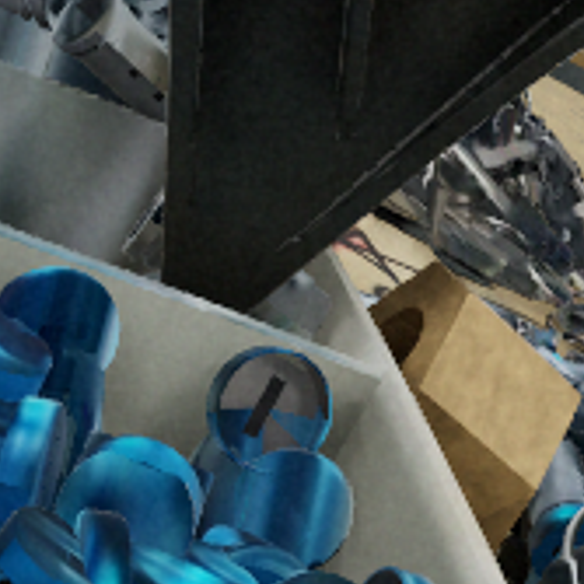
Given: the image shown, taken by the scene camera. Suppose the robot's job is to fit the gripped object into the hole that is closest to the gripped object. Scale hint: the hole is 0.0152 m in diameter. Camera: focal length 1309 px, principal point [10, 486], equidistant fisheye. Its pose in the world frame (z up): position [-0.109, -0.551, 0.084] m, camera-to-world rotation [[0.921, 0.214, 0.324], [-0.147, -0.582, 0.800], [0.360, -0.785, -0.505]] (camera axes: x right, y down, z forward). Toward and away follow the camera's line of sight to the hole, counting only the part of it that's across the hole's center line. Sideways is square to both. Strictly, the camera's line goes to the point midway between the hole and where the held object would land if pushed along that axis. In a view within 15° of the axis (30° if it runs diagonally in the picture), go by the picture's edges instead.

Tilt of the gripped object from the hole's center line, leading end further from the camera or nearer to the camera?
nearer
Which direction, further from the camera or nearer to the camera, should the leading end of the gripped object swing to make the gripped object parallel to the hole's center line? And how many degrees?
9 degrees further
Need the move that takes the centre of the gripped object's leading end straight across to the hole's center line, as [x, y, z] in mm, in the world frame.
[1.4, -1.0, 5.6]
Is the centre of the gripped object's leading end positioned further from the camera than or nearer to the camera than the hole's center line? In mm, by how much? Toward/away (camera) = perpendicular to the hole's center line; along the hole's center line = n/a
1.9 mm further
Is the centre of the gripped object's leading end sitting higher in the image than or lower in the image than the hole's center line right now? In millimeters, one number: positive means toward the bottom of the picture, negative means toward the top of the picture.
5.6
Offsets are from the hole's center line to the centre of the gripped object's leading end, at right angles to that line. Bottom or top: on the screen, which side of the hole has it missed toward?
bottom
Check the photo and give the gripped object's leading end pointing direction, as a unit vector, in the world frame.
[0.91, -0.35, -0.20]
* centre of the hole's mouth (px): [388, 346]
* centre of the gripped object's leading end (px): [309, 328]
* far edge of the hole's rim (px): [372, 334]
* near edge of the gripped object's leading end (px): [316, 334]
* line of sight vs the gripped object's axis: 77 degrees
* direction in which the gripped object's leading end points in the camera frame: [0.82, 0.55, 0.11]
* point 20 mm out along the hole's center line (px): [293, 267]
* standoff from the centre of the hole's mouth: 11.3 mm
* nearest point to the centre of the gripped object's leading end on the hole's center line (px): [336, 302]
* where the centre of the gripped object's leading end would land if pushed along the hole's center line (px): [362, 371]
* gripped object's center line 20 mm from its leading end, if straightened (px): [210, 248]
